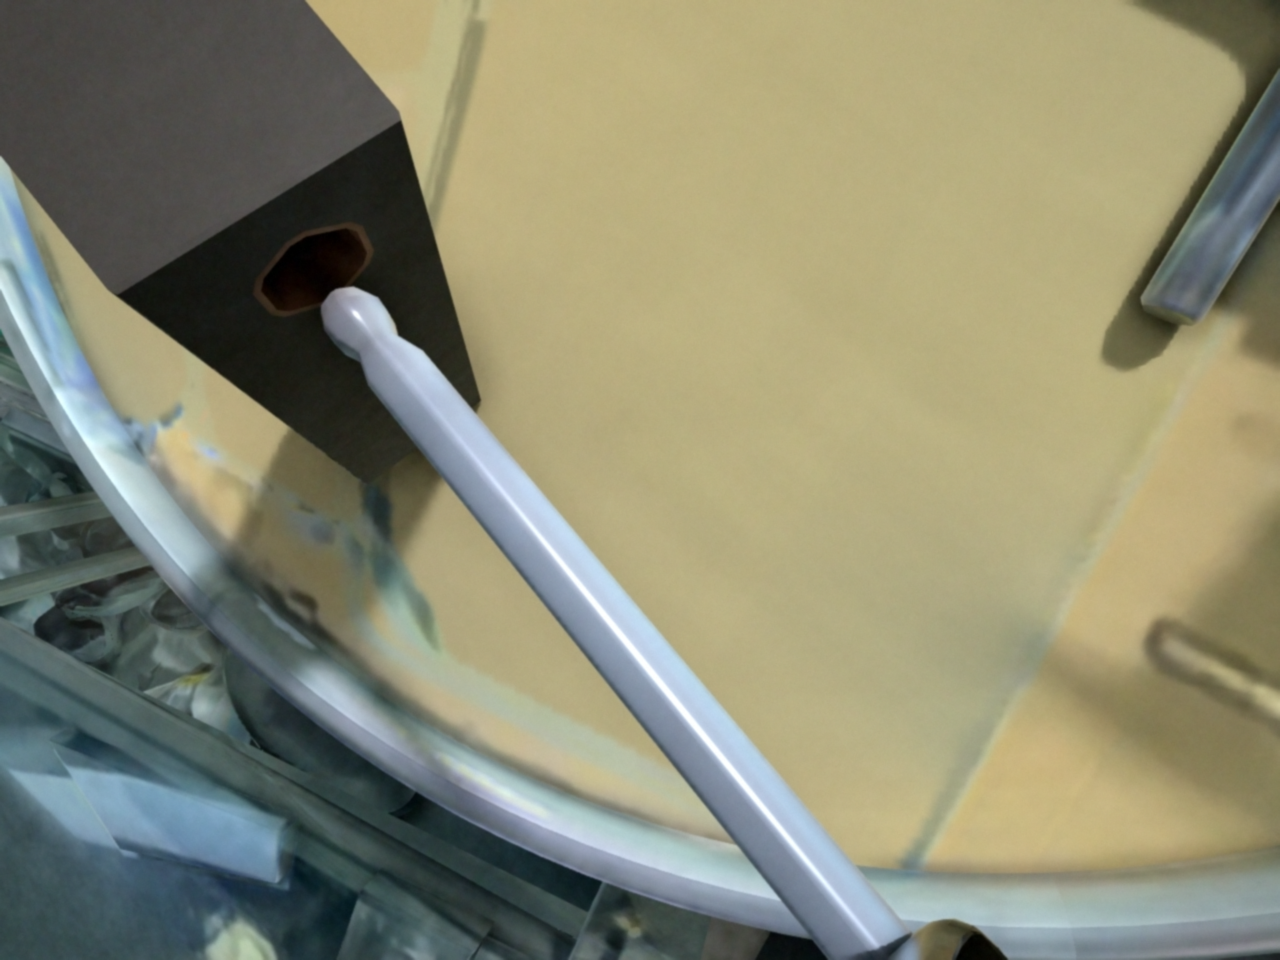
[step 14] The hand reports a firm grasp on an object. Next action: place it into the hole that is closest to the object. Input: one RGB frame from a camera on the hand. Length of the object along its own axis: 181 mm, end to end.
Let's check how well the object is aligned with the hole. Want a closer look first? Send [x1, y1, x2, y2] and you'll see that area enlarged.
[210, 130, 560, 480]
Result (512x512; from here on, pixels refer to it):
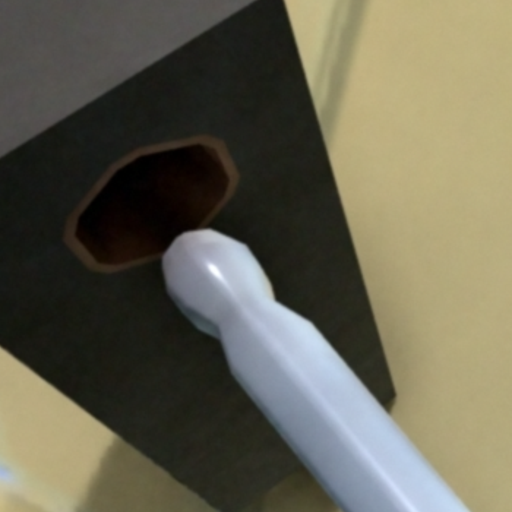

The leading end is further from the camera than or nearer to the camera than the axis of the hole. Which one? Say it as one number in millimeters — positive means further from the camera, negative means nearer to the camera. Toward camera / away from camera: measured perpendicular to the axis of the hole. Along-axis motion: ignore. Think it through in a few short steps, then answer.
Leading end at (194, 254), hole at (156, 206)
Gap along the axis ≈ 2.5 mm
Pushed straight in, it lands at (173, 229)
Its miss has a component of 28.6 px further from the camera
Scale that way ≈ 7.65 px/mm
Offset = 28.6 / 7.65 = 3.7 mm
=> +3.7

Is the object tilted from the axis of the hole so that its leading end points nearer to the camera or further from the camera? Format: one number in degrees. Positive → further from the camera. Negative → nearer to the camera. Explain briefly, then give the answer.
If it were straight, the object would be seen about 63° from end-on
It's seen about 52° from end-on
Its tail end leans 63 - 52 = 11° nearer to the camera, so its leading end points further from the camera
=> +11

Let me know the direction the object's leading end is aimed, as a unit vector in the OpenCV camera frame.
[-0.65, -0.72, 0.24]

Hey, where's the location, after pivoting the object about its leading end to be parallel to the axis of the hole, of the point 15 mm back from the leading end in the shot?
(323, 411)
